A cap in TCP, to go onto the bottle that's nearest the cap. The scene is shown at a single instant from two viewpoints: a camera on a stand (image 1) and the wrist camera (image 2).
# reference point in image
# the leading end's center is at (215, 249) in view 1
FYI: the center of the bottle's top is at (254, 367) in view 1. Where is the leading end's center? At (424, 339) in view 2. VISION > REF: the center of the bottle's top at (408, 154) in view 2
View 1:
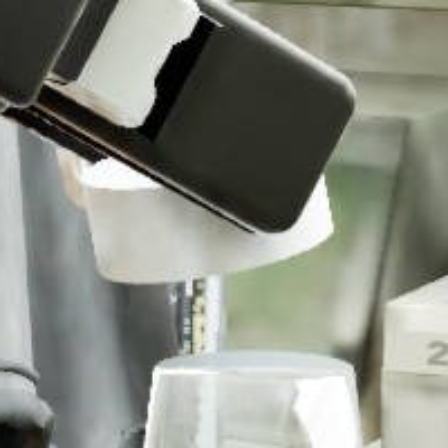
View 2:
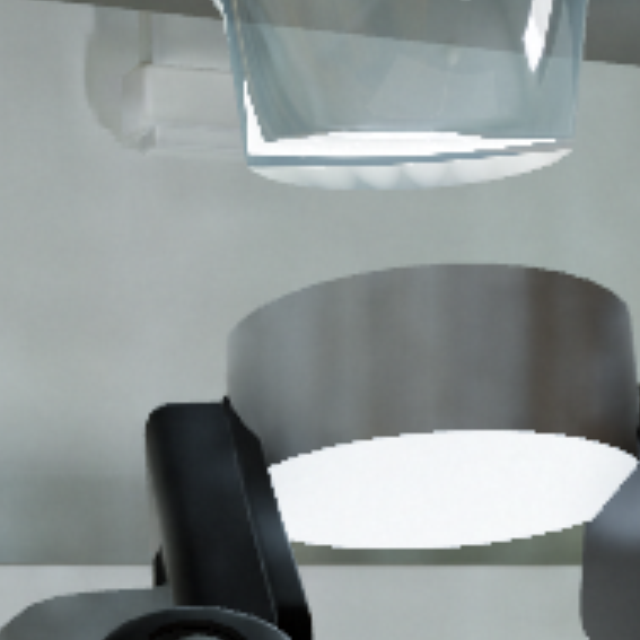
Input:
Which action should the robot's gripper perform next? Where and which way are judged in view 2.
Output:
Swing the cap's back end 11.4 degrees away from the viewer, pivoting on its leading end. Move the cap 0.6 mm to the left and 5.3 mm away from the viewer. Then push it straight on.
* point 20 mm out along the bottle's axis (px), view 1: (255, 209)
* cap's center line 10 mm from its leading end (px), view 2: (434, 468)
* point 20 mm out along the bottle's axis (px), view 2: (418, 411)
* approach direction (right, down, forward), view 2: [-0.02, -0.99, 0.12]
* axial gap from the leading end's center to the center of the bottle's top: 15.3 mm
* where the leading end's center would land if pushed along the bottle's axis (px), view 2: (416, 137)
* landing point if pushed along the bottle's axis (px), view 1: (215, 370)
